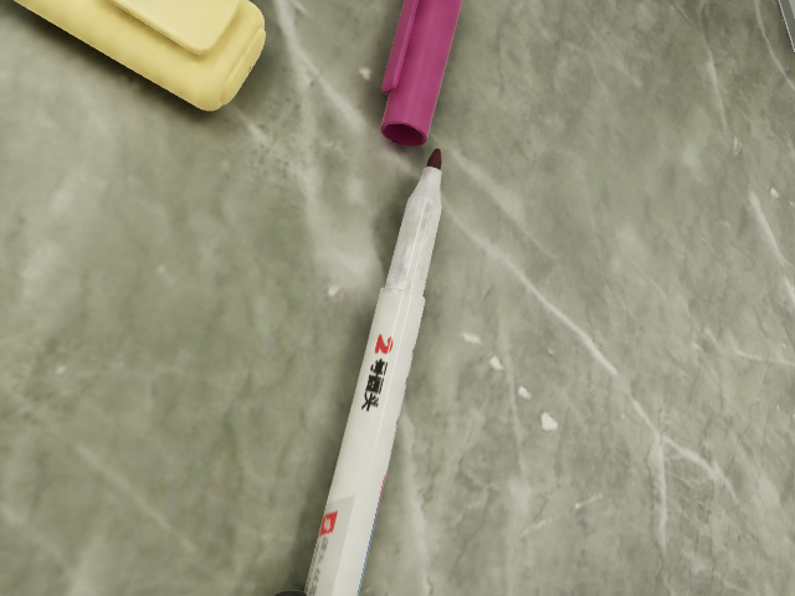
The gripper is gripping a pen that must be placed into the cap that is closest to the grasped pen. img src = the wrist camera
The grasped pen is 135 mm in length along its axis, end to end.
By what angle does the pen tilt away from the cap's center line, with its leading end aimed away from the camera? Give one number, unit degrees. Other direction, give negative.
1
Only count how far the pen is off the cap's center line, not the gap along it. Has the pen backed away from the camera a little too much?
Yes
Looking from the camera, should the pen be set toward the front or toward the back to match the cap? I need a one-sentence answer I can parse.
It should be set toward the front.
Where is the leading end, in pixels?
[437, 149]
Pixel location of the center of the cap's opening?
[403, 135]
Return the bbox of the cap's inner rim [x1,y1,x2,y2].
[383, 123, 423, 145]
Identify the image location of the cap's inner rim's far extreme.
[402, 144]
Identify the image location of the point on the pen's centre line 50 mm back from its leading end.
[387, 361]
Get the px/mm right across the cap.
4.4
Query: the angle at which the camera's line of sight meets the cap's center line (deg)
63°
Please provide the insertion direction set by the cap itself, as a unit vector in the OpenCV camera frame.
[0.23, -0.96, 0.17]
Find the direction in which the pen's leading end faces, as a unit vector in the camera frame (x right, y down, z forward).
[0.23, -0.96, 0.18]
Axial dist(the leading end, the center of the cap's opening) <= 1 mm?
yes
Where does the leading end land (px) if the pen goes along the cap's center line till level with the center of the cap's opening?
[438, 147]
